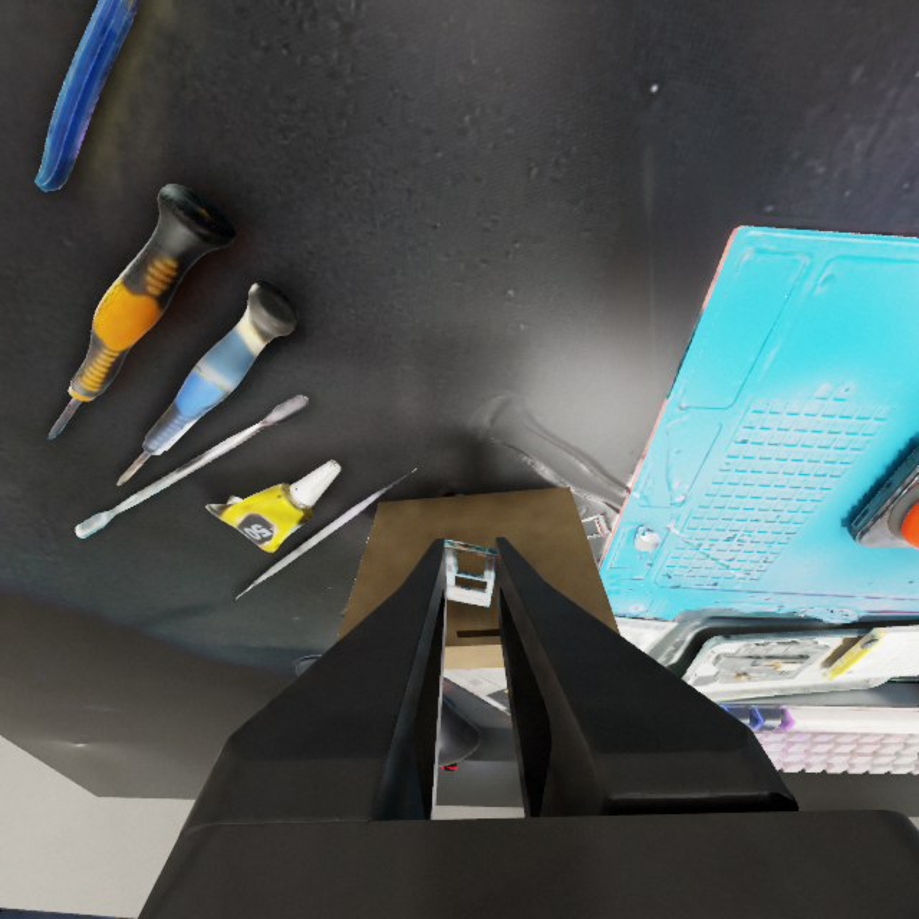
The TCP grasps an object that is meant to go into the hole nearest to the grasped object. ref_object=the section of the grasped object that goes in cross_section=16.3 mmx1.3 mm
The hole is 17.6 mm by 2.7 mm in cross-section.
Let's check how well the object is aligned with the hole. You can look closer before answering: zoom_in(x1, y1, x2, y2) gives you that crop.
zoom_in(380, 490, 550, 660)
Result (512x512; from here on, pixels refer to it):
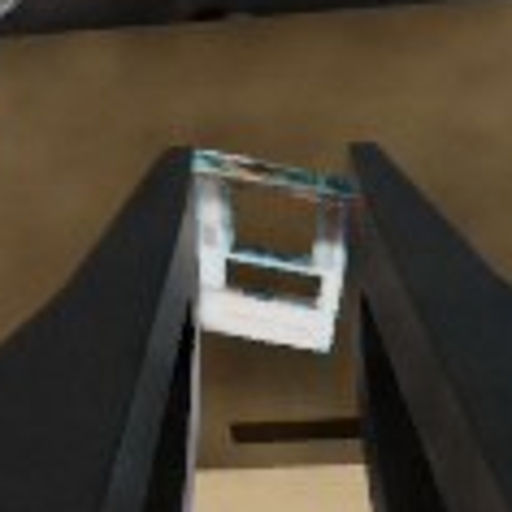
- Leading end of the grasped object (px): (264,336)
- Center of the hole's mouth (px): (301,430)
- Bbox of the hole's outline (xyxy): [227, 416, 376, 444]
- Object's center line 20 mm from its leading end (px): (271,257)
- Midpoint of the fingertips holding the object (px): (270,191)
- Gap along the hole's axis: 7 mm
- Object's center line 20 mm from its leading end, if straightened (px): (244,228)
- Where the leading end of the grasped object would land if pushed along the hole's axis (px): (270,369)
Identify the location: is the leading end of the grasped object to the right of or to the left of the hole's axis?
Left
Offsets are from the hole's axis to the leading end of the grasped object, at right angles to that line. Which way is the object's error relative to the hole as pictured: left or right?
Left
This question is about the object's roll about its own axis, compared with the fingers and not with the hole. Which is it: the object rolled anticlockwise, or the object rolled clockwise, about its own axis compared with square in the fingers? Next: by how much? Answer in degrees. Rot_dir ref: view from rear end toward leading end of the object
12° clockwise
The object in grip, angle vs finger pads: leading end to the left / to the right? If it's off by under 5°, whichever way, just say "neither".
neither
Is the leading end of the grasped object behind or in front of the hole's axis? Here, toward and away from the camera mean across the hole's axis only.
Behind
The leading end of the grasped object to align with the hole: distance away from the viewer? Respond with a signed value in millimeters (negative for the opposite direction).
-9
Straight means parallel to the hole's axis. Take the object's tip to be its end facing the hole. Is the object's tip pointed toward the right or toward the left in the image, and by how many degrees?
Toward the left, 7°
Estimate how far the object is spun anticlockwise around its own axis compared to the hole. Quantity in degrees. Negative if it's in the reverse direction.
-10
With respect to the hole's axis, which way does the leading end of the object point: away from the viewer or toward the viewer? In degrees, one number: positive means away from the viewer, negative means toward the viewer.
12
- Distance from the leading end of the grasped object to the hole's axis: 9 mm
